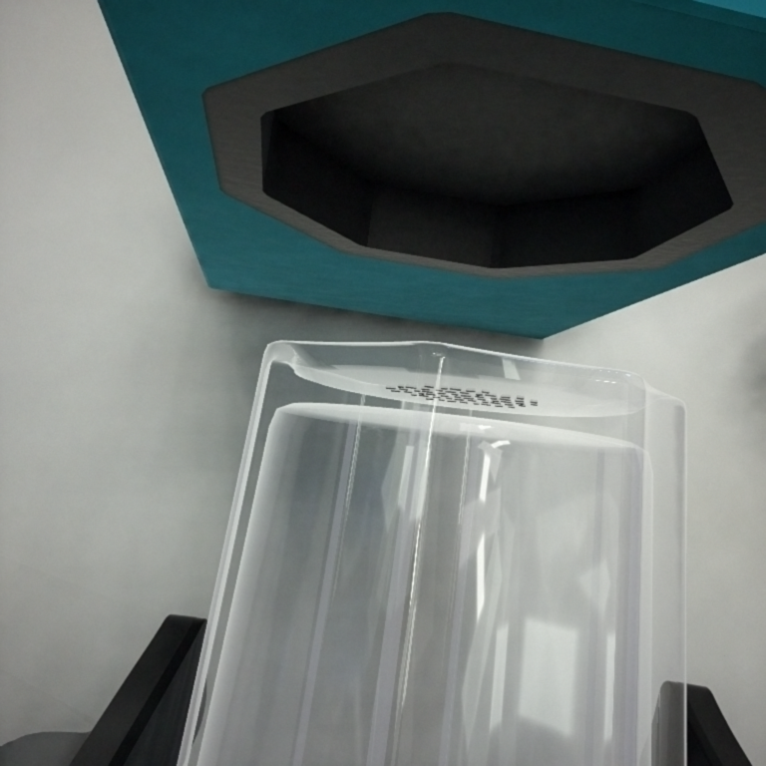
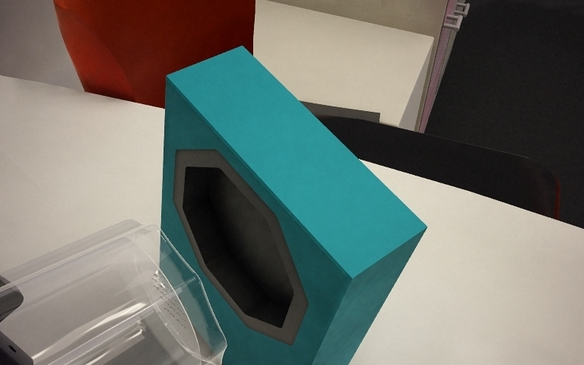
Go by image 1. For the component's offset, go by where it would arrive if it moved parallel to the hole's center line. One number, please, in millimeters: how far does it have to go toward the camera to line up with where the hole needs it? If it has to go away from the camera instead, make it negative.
+7.2 mm
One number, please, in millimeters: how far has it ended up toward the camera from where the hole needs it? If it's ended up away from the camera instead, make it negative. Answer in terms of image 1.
-7.2 mm
